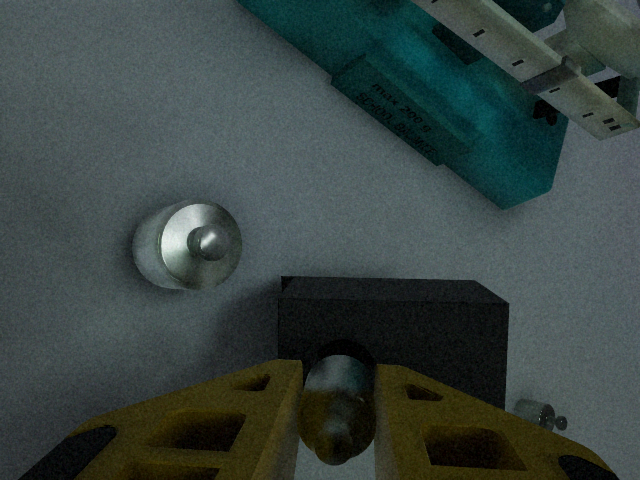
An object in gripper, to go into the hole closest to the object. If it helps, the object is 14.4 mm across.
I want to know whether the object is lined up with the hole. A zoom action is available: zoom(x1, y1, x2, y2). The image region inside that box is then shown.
zoom(230, 240, 470, 480)
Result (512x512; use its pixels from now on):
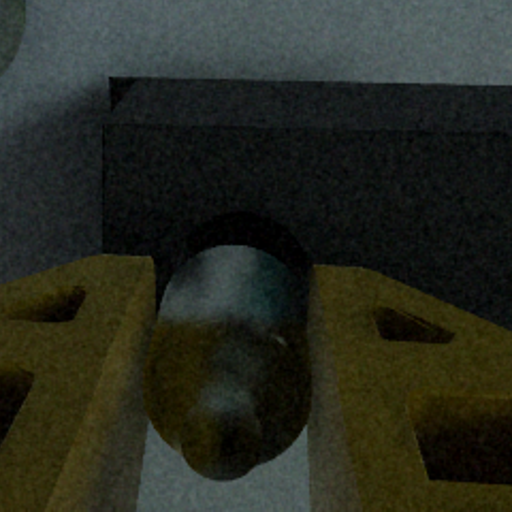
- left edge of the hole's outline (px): (176, 269)
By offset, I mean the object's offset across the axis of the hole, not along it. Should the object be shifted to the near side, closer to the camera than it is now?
No
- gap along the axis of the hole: 17.6 mm
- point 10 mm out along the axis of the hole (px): (239, 309)
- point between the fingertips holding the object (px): (231, 308)
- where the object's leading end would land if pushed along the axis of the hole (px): (240, 254)
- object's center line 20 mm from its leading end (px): (222, 428)
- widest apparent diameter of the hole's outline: 133 px
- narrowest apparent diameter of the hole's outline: 128 px
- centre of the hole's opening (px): (242, 276)
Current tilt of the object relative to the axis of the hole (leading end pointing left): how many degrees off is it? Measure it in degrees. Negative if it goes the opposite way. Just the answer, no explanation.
-1
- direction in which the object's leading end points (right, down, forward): [0.09, -0.16, 0.98]
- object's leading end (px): (235, 312)
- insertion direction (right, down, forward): [0.07, -0.08, 0.99]
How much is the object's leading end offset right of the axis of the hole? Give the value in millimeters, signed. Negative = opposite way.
-0.4
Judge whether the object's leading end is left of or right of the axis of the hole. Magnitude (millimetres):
left, 0.4 mm
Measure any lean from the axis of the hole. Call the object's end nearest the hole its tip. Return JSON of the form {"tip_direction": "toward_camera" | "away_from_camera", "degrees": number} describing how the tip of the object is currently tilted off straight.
{"tip_direction": "toward_camera", "degrees": 5}
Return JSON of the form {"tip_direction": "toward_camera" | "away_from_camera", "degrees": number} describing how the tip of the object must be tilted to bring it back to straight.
{"tip_direction": "away_from_camera", "degrees": 5}
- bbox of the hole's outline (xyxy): [176, 211, 308, 340]
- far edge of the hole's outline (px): (236, 340)
